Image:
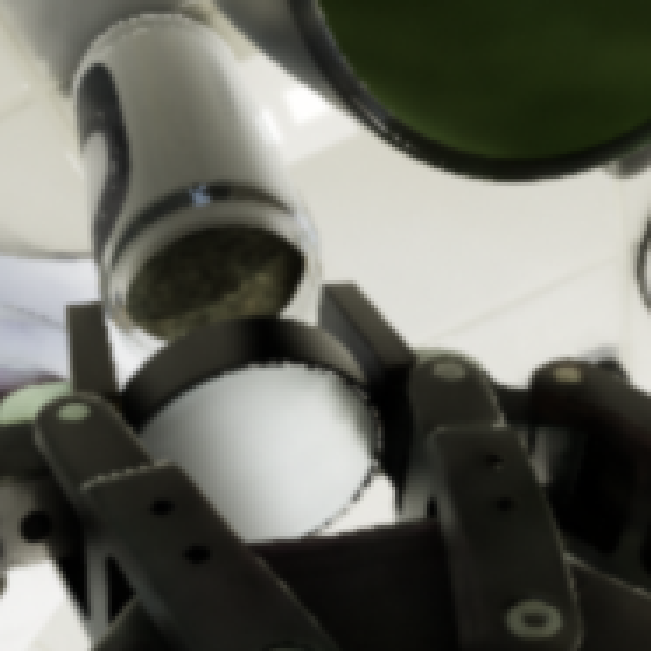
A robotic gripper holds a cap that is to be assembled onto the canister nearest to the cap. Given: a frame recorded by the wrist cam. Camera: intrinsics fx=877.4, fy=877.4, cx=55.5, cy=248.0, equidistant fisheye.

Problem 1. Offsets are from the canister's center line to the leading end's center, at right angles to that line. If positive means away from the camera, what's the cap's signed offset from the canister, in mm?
+6.8 mm

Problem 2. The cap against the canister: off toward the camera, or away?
away

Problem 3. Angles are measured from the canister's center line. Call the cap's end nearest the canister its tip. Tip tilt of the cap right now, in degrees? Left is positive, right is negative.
+2°

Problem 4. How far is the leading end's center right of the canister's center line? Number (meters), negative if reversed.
-0.0023

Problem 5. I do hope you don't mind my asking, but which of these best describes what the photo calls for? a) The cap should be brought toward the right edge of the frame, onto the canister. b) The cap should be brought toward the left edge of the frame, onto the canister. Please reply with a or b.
a

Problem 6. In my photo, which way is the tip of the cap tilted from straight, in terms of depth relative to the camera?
Away from the camera

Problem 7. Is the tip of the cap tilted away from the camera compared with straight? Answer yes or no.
yes

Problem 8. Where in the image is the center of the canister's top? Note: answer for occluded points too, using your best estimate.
[215, 283]

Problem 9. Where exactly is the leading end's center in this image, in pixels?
[239, 424]

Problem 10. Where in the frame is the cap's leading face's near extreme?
[210, 321]

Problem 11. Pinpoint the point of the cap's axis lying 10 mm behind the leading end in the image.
[251, 463]

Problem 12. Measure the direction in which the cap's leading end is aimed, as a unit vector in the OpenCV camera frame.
[-0.04, -0.48, 0.87]

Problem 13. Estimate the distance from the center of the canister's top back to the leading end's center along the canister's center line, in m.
0.0284

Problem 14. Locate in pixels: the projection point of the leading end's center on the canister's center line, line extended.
[245, 396]

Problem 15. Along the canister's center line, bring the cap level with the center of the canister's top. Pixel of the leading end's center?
[210, 311]

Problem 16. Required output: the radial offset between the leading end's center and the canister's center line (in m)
0.0071
